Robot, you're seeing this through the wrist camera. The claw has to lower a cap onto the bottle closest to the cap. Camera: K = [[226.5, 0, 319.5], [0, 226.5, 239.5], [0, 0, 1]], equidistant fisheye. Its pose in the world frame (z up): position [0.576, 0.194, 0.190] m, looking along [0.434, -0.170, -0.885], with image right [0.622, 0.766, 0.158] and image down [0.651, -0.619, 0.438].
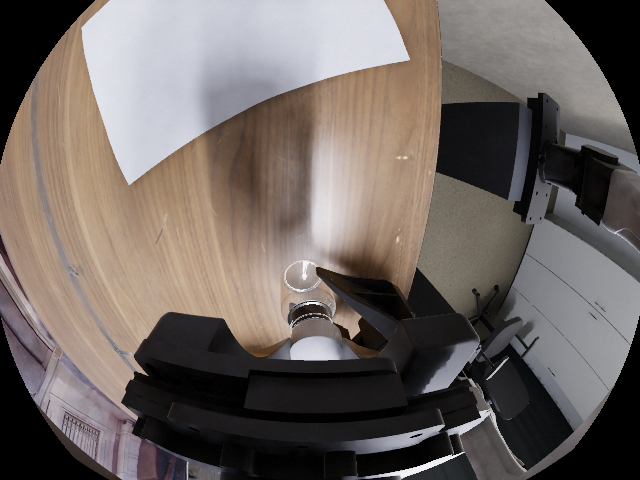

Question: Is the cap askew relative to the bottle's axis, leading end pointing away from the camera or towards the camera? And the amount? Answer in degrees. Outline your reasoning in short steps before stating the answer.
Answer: If it were straight, the cap would be seen about 52° from end-on
It's seen about 43° from end-on
Its rear end leans 52 - 43 = 9° towards the camera, so its leading end points away from the camera
Answer: away, 9 degrees

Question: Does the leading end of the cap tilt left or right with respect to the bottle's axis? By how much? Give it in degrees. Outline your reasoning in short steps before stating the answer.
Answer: Leading end at [317, 338]
10 mm back along its center line: [317, 347]
If it were straight, that would be at [319, 348]
The difference has a component of 1.8 px left
At about 1.42 px/mm, that's 1.8 / 1.42 = 1.3 mm
Its rear end leans asin(1.3 / 10) = 7° that way, so its leading end points right
Answer: right, 7 degrees

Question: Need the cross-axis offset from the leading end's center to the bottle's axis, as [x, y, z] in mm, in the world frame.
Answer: [-1.8, -2.0, 0.0]

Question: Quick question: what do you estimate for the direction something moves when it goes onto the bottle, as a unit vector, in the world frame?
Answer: [0.00, 0.00, -1.00]

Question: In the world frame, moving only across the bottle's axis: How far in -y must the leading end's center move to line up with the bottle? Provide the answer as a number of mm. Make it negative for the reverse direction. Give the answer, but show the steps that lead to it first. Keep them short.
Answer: Move right ≈ -2.6 mm, along [0.55, 0.84, 0.00]
Move away from the camera ≈ -0.4 mm, along [0.84, -0.55, 0.00]
y: -2.6 × 0.84 + -0.4 × -0.55 = -2.0 mm
Answer: 2.0

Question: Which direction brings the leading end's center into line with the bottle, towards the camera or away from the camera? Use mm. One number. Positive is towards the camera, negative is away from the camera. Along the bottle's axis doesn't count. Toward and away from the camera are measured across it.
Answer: 0.4

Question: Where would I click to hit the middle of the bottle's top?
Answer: [313, 333]

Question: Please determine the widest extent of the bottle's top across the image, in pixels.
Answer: 44 px

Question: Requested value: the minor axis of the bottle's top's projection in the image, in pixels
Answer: 27 px

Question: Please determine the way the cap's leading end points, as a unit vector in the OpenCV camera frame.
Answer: [-0.02, -0.32, 0.95]

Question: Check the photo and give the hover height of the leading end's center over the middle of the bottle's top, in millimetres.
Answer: 4.4 mm

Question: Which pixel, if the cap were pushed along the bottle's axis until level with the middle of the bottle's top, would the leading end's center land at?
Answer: [316, 333]
